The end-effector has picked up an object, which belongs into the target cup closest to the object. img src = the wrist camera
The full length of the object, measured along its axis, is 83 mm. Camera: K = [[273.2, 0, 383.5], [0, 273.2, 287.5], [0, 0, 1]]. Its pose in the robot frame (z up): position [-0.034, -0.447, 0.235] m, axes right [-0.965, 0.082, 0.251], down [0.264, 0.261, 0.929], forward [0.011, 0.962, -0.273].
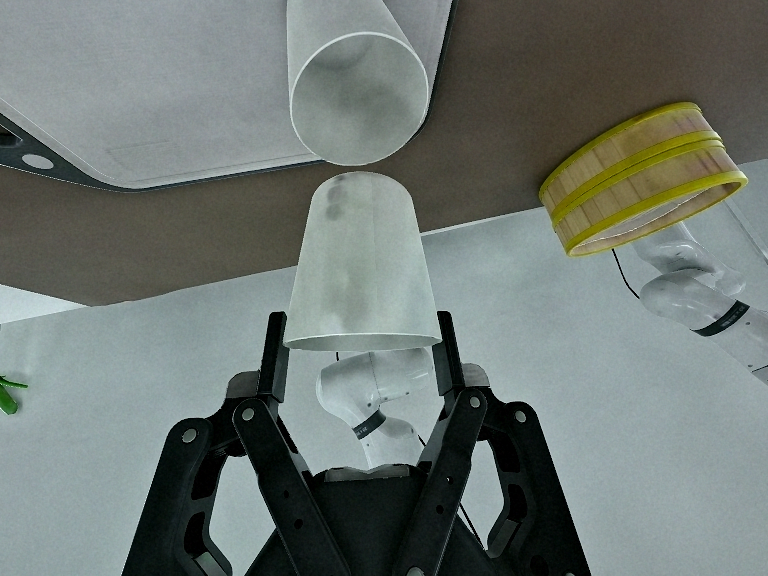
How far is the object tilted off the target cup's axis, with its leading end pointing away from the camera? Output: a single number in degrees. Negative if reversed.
3.0

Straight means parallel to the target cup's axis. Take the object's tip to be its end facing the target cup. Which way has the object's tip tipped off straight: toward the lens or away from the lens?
Away from the lens, by 3.0°.

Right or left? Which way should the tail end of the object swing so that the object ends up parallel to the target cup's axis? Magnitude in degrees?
right, 12.5°

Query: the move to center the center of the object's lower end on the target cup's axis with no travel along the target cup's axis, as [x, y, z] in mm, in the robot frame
[-12.3, -20.8, 0.0]

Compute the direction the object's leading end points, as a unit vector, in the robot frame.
[-0.22, 0.04, -0.98]

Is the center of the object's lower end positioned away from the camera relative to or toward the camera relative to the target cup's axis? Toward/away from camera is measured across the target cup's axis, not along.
away

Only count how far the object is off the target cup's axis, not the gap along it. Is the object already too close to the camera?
No

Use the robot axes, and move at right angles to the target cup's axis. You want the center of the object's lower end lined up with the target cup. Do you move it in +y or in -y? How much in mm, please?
-y, 21 mm
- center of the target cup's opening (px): (361, 114)
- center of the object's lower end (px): (362, 201)
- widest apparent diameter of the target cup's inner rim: 139 px
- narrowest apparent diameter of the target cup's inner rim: 122 px
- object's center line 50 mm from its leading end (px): (363, 282)
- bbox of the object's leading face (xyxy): [315, 169, 408, 225]
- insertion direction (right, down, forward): [-0.25, -0.93, 0.27]
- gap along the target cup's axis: 40 mm
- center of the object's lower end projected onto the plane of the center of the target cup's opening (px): (348, 148)
